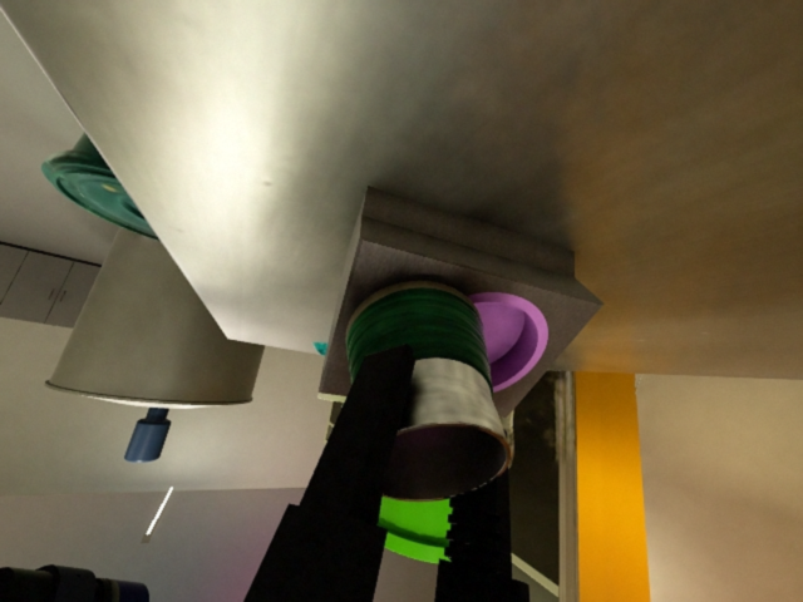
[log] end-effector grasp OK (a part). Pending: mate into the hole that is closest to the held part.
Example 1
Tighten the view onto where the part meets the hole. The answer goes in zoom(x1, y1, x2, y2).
zoom(190, 190, 600, 600)
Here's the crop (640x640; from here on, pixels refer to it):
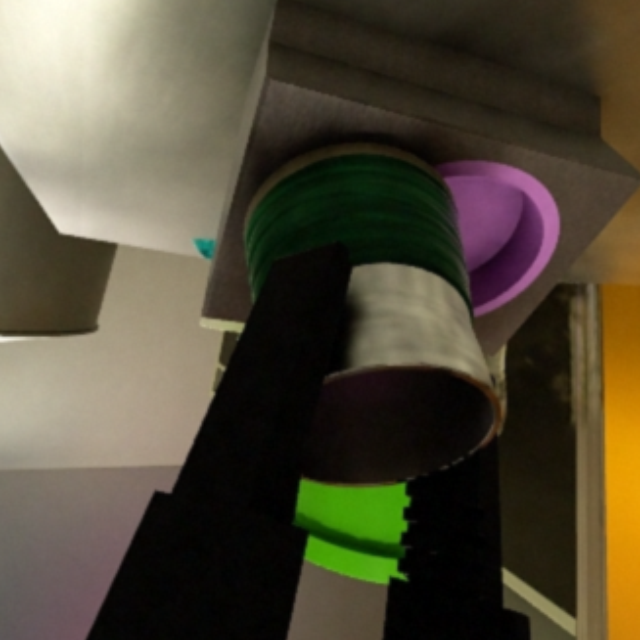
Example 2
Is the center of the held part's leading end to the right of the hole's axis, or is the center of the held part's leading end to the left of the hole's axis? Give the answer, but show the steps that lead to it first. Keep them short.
Leading end at [351, 232], hole at [446, 255]
Gap along the axis ≈ 5.1 mm
Pushed straight in, it lands at [348, 219]
Its miss has a component of 83.1 px left
Scale that way ≈ 3.39 px/mm
Offset = 83.1 / 3.39 = 24.5 mm
Answer: left
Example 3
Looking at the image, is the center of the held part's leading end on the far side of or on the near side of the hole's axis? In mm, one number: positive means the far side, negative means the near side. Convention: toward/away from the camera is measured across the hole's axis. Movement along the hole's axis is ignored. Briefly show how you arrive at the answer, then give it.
Leading end at [351, 232], hole at [446, 255]
Gap along the axis ≈ 5.1 mm
Pushed straight in, it lands at [348, 219]
Its miss has a component of 60.9 px to the near side
Scale that way ≈ 2.43 px/mm
Offset = 60.9 / 2.43 = 25.1 mm
Answer: -25.1
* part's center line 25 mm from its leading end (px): [362, 305]
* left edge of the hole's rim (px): [353, 281]
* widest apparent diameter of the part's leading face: 212 px
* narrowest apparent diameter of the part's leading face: 159 px
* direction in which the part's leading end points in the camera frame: [-0.07, -0.57, 0.82]
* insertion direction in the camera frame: [-0.08, -0.57, 0.82]
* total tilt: 1°
